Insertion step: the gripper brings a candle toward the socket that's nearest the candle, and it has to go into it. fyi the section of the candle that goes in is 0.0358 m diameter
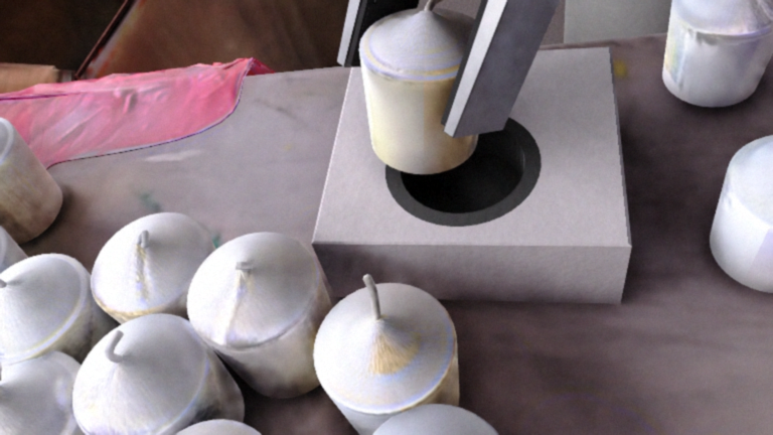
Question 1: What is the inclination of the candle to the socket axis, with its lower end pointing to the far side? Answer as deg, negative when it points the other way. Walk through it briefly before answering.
Lower end at (424, 142)
30 mm back along its center line: (423, 64)
If it were straight, that would be at (411, 72)
The difference has a component of 6.1 px to the far side
At about 2.26 px/mm, that's 6.1 / 2.26 = 2.7 mm
Its tail end leans asin(2.7 / 30) = 5° that way, so its lower end points to the near side
=> -5
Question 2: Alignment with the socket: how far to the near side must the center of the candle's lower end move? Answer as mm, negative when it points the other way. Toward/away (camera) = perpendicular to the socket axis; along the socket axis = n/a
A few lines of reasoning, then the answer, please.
Lower end at (424, 142), socket at (461, 163)
Gap along the axis ≈ 3.6 mm
Pushed straight in, it lands at (425, 149)
Its miss has a component of 19.5 px to the far side
Scale that way ≈ 2.28 px/mm
Offset = 19.5 / 2.28 = 8.6 mm
=> 8.6
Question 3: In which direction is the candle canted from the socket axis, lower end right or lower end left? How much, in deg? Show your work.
Lower end at (424, 142)
30 mm back along its center line: (423, 64)
If it were straight, that would be at (411, 72)
The difference has a component of 12.7 px right
At about 3.43 px/mm, that's 12.7 / 3.43 = 3.7 mm
Its tail end leans asin(3.7 / 30) = 7° that way, so its lower end points left
=> left, 7°
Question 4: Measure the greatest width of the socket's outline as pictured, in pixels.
125 px
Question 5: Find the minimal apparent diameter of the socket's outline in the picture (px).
93 px
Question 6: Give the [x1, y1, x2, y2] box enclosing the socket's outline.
[400, 118, 524, 213]
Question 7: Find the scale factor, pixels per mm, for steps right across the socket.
3.1
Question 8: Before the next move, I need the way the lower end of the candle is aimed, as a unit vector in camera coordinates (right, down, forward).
[0.05, 0.68, 0.73]
